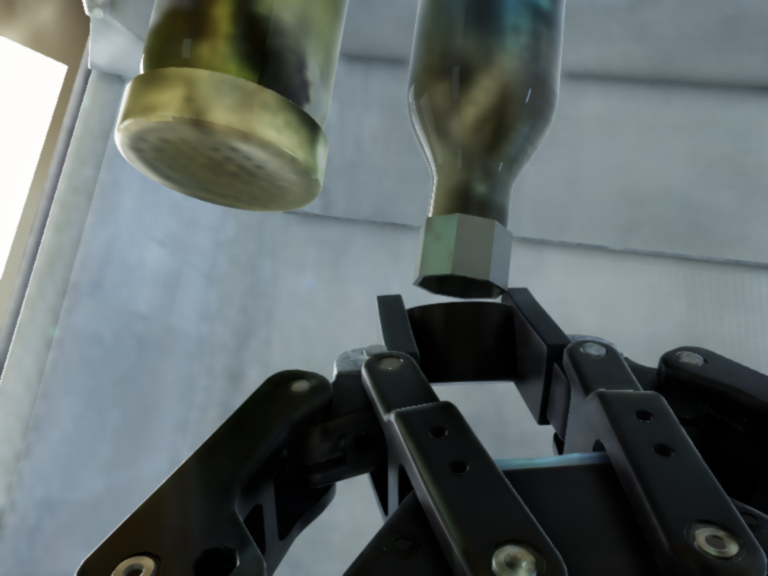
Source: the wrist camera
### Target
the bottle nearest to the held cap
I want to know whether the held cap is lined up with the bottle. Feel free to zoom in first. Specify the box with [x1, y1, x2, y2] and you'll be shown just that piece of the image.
[400, 260, 570, 430]
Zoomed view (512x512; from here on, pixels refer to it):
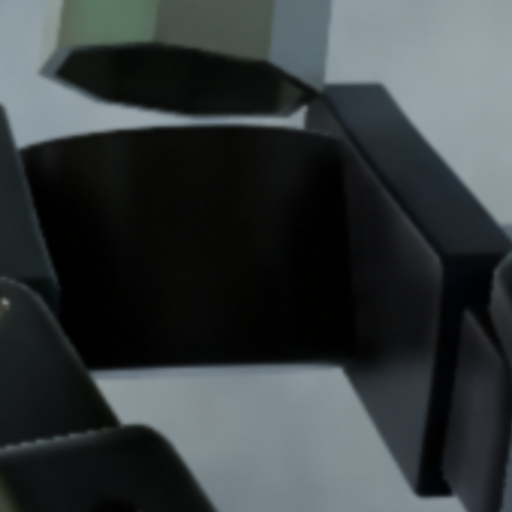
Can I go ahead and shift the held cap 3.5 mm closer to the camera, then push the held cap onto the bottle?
No. Swing the held cap's back end 9° left and 4° closer to the camera, pivoting on its leading end. Then make that move, and slide it straight on.
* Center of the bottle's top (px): (176, 84)
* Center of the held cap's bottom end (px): (170, 150)
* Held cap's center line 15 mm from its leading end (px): (180, 316)
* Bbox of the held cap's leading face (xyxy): [1, 122, 343, 173]
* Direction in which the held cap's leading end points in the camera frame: [-0.04, -0.98, 0.18]
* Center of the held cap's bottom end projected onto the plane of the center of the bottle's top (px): (176, 94)
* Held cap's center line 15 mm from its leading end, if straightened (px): (152, 314)
